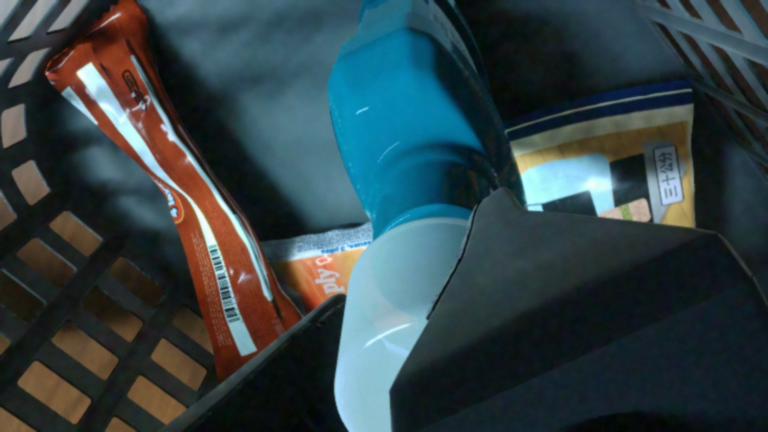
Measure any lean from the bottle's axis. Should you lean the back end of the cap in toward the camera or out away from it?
toward
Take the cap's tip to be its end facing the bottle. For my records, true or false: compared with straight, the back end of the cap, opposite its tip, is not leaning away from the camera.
False
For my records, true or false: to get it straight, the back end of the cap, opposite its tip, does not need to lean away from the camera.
True
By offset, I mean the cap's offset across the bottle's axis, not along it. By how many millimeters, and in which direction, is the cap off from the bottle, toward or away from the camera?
2 mm away from the camera
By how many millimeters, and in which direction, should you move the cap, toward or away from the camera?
2 mm toward the camera
